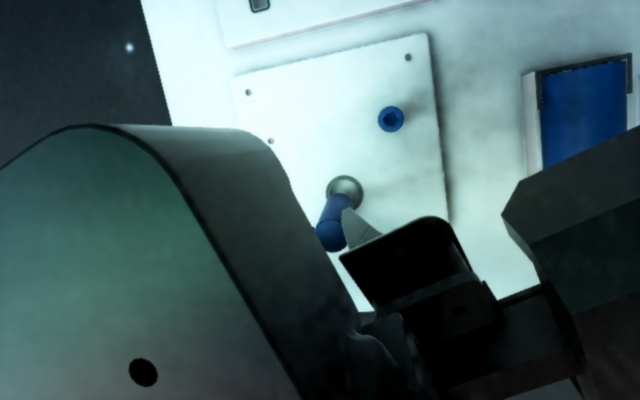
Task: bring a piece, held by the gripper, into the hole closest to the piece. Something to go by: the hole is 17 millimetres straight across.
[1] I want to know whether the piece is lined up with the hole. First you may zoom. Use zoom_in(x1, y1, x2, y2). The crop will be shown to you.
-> zoom_in(290, 170, 390, 270)
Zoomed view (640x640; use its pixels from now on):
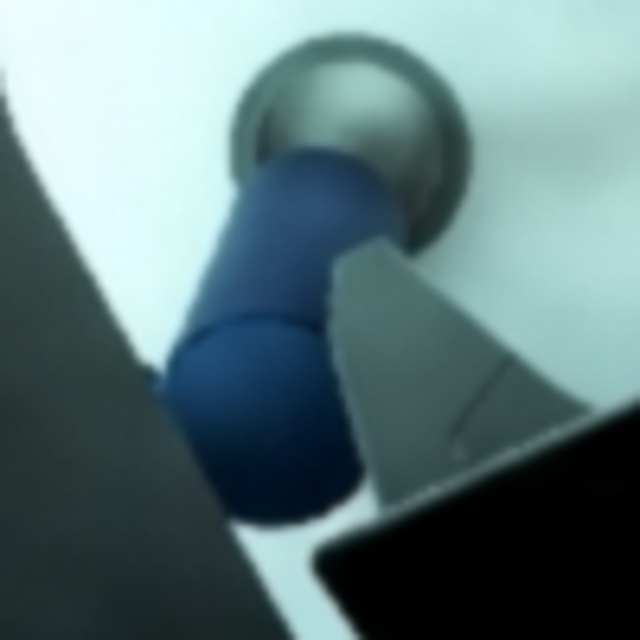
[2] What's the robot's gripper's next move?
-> Tilt the piece's rear end 3.7° left, pivoting on its leading end. Move the piece 2.4 mm right and 6.6 mm up in the image. Then push it straight in.
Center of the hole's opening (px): [348, 154]
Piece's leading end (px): [316, 232]
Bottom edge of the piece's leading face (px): [315, 317]
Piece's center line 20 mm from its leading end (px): [299, 298]
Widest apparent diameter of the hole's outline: 189 px
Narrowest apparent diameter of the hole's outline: 183 px
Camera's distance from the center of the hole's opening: 20.6 cm
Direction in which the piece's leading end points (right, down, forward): [0.12, -0.26, 0.96]
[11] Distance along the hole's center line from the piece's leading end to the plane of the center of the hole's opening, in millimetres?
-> Can't tell exactly when looking along the axis: roughly 0 to 10 mm. A look from the side would settle it.
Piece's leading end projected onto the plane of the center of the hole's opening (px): [321, 224]
